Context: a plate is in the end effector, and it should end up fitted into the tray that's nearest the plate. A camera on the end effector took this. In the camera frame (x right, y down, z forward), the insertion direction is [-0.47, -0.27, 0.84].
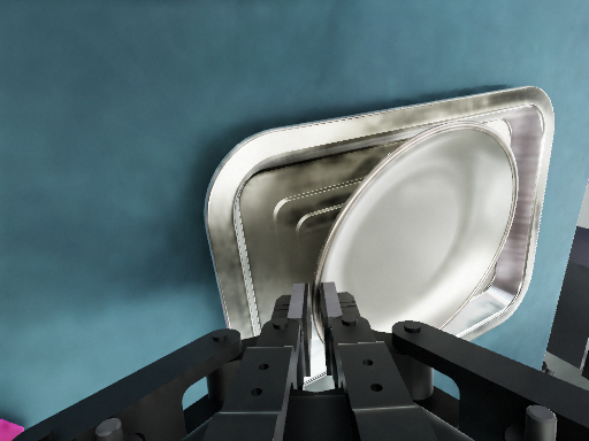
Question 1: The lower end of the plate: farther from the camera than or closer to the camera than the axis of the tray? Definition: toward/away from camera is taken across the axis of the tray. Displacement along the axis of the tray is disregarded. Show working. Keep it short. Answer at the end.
Leading end at (407, 244), tray at (422, 258)
Gap along the axis ≈ 11.7 mm
Pushed straight in, it lands at (392, 238)
Its miss has a component of 35.9 px closer to the camera
Scale that way ≈ 1.14 px/mm
Offset = 35.9 / 1.14 = 31.5 mm
So: Closer
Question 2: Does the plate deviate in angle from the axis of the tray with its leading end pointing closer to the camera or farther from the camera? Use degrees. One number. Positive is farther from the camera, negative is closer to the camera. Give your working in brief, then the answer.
Leading end at (407, 244)
10 mm back along its center line: (421, 253)
If it were straight, that would be at (421, 251)
The difference has a component of 1.1 px farther from the camera
At about 1.26 px/mm, that's 1.1 / 1.26 = 0.9 mm
Its rear end leans asin(0.9 / 10) = 5° that way, so its leading end points closer to the camera
So: -5
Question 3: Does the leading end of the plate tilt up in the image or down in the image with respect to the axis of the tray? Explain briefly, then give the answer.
Leading end at (407, 244)
10 mm back along its center line: (421, 253)
If it were straight, that would be at (421, 251)
The difference has a component of 2.4 px down in the image
At about 1.95 px/mm, that's 2.4 / 1.95 = 1.2 mm
Its rear end leans asin(1.2 / 10) = 7° that way, so its leading end points up in the image
So: Up
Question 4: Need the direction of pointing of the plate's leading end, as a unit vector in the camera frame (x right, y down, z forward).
[-0.48, -0.41, 0.78]
